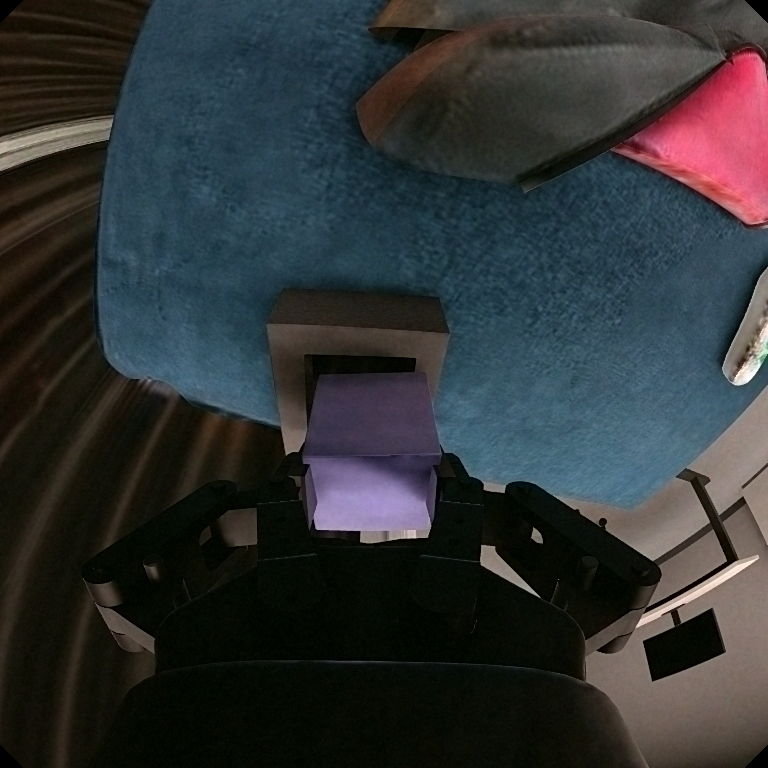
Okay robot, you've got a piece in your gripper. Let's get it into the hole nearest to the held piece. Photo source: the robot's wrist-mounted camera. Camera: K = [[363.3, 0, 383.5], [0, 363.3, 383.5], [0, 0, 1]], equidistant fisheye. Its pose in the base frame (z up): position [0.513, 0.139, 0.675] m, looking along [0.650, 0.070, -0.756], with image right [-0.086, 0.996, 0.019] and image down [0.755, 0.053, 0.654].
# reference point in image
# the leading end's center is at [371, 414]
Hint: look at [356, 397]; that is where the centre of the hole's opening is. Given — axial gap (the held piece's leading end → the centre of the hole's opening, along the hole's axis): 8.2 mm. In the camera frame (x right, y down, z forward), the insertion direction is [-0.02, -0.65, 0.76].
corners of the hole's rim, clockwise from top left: [301, 352], [416, 358], [402, 435], [307, 430]
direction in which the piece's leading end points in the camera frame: [-0.01, -0.59, 0.81]
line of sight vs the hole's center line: 43°
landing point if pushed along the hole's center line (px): [371, 402]
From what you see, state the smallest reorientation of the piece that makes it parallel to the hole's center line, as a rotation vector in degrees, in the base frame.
[-1, 5, 0]
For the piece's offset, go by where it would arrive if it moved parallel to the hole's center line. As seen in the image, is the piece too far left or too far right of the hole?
Too far right
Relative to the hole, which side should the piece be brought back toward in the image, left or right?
Left
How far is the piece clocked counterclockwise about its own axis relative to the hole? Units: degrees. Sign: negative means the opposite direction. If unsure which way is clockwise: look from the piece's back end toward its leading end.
+4
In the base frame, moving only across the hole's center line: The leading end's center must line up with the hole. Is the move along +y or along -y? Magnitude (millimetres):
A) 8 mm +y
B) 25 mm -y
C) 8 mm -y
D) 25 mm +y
C
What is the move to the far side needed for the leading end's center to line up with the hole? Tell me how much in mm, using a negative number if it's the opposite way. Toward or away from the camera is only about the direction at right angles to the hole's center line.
-3
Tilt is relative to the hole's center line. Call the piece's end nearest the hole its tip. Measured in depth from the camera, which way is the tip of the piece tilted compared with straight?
Away from the camera
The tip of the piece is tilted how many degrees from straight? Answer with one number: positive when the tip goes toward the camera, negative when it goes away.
-5°
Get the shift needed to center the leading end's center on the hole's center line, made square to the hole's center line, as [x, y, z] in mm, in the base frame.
[-3.1, -8.0, 0.0]
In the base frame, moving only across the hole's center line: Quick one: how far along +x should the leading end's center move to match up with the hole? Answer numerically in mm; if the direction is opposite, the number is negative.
-3
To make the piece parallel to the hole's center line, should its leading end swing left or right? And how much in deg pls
0°
